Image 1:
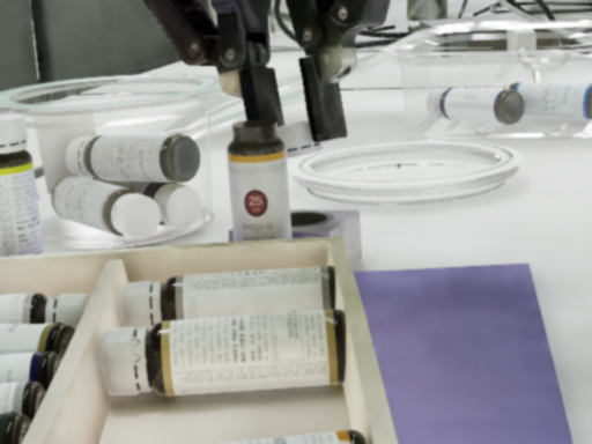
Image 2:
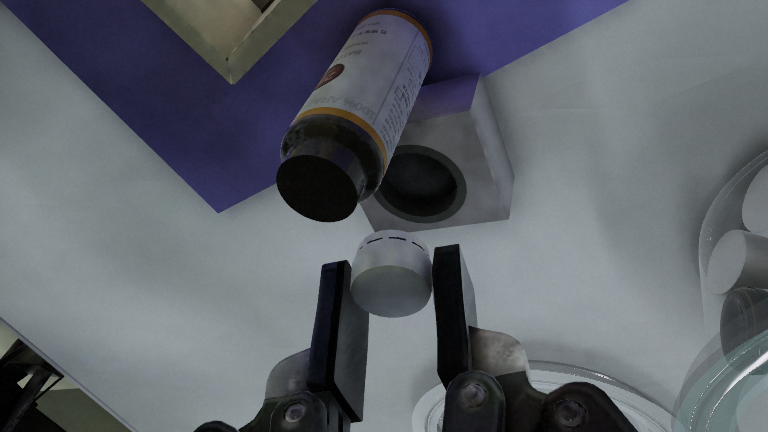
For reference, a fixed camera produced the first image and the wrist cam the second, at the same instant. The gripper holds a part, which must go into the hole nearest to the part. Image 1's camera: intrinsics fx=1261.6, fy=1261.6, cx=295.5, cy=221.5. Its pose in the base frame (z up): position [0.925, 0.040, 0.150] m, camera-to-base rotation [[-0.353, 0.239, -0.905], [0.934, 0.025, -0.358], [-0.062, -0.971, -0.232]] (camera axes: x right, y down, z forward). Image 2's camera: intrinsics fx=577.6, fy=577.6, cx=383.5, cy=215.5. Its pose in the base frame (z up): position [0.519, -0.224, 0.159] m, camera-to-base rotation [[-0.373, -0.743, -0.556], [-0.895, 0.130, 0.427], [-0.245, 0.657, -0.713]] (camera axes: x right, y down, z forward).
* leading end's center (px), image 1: (300,154)
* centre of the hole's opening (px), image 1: (298,219)
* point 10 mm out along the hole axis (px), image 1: (297,196)
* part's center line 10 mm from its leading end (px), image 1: (295,132)
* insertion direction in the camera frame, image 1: [0.06, 0.97, 0.23]
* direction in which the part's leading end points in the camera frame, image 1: [0.21, 0.97, 0.11]
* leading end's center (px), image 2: (393,256)
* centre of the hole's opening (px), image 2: (416,186)
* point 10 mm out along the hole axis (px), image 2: (409,206)
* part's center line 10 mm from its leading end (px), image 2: (391,283)
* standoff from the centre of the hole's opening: 28.6 mm
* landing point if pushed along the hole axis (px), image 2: (414,192)
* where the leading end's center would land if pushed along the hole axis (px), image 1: (304,218)

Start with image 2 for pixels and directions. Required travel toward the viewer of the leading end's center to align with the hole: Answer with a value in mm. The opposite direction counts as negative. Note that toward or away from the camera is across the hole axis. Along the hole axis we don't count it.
+2.6

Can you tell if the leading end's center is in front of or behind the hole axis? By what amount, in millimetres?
behind, 2.6 mm

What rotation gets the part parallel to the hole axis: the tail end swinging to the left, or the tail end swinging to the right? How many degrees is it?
left, 10 degrees

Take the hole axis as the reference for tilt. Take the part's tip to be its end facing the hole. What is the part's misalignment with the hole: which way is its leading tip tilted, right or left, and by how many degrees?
Left, 10 degrees

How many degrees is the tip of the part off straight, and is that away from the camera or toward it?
3°, away from the camera

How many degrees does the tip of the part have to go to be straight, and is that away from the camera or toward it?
3°, toward the camera

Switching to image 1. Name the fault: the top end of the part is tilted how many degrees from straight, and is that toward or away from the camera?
7 degrees away from the camera

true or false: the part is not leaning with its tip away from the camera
true
